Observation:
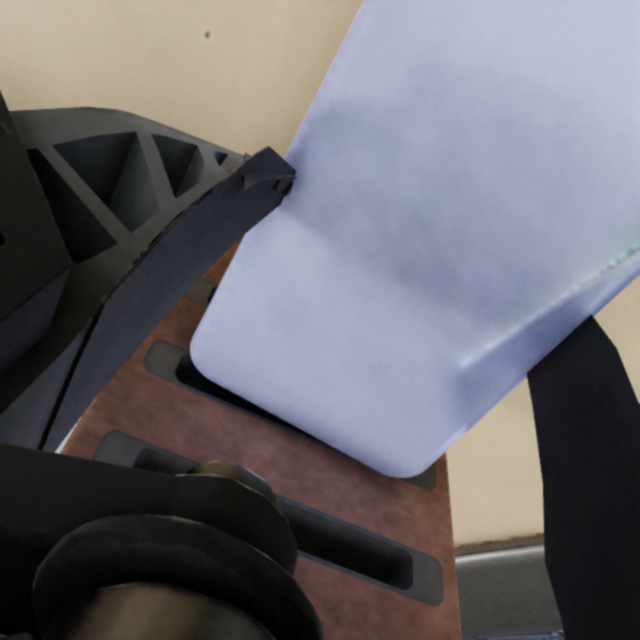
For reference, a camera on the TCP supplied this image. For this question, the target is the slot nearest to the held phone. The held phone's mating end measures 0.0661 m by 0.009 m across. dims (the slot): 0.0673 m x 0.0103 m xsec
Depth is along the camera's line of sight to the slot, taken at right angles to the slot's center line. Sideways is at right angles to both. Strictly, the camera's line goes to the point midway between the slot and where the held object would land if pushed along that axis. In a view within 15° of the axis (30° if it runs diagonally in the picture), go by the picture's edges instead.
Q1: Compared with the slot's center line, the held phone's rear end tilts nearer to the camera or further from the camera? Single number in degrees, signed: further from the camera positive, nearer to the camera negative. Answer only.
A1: -2.7

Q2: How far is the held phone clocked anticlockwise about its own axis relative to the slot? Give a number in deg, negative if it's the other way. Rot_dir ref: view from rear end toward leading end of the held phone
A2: -6.3

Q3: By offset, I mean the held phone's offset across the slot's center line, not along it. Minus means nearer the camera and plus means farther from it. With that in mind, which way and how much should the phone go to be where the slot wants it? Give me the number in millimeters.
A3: +2.6 mm

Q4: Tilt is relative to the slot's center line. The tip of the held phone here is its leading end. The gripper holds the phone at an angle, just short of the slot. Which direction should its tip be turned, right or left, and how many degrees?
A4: Right, 1.9 degrees

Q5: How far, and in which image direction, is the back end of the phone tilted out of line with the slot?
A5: 1.9° to the right

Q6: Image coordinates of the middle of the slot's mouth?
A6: x=298, y=416

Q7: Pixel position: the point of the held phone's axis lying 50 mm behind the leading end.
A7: x=404, y=282

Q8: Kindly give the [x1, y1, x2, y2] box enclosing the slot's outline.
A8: [175, 354, 410, 475]

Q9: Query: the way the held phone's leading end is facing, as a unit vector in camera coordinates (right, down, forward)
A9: [-0.45, 0.66, 0.60]

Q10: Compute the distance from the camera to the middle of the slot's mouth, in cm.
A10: 16.0 cm

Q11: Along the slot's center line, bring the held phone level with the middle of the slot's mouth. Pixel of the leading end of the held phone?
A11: x=295, y=423

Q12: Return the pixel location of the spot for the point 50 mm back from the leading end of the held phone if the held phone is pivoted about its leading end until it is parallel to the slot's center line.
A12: x=400, y=273
